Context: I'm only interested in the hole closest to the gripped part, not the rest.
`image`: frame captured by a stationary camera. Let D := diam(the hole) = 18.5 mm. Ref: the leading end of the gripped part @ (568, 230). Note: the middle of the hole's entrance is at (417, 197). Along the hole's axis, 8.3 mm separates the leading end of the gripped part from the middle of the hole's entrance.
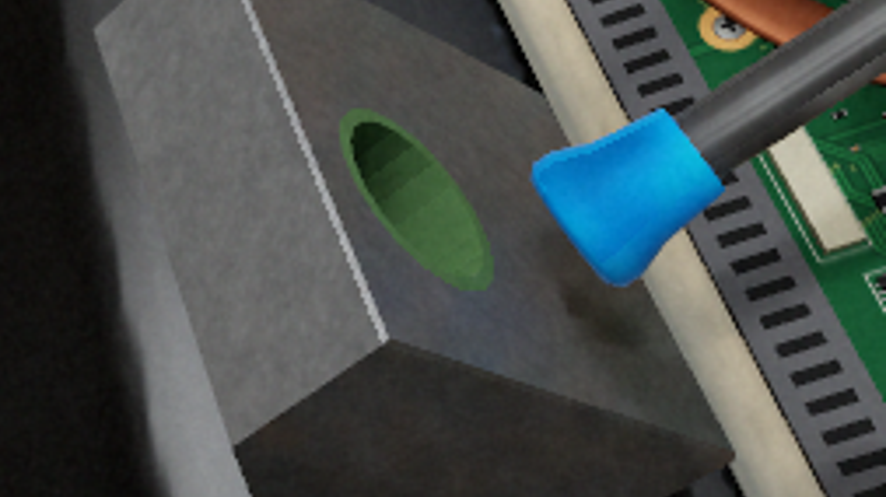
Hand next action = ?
Swing the gripped part's rear end 14° nearer to the camera, pivoting on its leading end. Shift the gripped part 10.9 mm toward the top of the picture and 4.4 mm nearer to the camera. Then push it straight in.
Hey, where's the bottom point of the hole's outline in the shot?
(477, 275)
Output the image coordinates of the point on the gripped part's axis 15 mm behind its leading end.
(709, 139)
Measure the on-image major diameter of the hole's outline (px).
191
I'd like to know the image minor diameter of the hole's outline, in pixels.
71
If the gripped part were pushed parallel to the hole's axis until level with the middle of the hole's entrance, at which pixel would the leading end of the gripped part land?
(500, 277)
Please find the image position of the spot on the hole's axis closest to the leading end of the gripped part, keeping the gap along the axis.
(484, 148)
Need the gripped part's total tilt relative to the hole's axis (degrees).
14
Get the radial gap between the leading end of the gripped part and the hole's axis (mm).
11.8
